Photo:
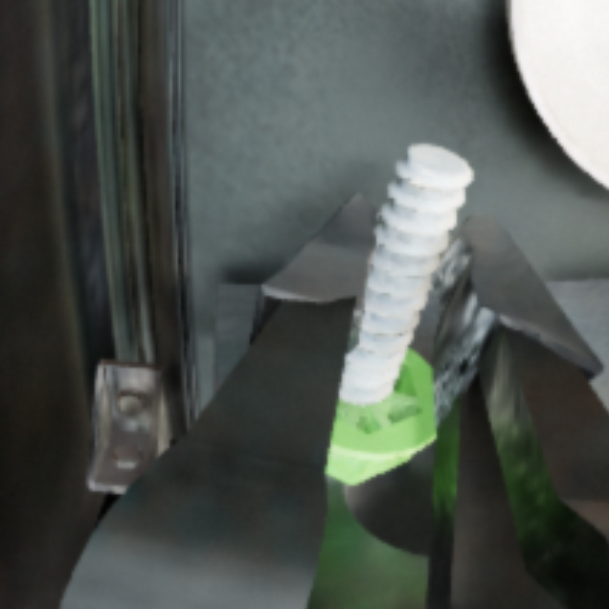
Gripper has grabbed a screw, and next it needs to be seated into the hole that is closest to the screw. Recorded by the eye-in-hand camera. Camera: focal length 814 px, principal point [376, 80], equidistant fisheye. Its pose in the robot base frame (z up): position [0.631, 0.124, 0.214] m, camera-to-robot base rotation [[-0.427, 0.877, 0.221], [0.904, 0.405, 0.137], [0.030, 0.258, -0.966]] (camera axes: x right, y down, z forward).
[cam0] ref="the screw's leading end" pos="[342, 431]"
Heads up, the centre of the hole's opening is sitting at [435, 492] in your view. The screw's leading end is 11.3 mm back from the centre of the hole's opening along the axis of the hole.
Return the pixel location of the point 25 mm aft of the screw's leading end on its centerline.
[376, 334]

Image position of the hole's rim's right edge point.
[525, 500]

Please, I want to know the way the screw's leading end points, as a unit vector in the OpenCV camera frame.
[-0.26, 0.90, 0.35]

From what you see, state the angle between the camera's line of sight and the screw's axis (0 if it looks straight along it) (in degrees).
45

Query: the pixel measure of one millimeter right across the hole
5.2

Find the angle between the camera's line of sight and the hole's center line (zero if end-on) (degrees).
47

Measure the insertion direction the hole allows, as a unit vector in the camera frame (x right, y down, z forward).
[-0.10, 0.96, 0.25]

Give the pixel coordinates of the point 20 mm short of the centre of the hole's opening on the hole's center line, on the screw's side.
[450, 413]

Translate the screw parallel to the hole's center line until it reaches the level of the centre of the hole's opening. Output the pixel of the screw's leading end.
[337, 474]

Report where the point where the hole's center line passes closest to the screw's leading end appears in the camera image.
[443, 449]

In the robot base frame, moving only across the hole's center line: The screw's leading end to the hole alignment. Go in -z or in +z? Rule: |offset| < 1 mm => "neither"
+z

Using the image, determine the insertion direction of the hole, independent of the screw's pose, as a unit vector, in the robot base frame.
[0.94, 0.34, 0.00]

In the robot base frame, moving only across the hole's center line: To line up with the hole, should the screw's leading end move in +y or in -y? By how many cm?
1.77 cm +y

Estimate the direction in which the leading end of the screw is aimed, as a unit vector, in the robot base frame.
[0.98, 0.18, -0.12]
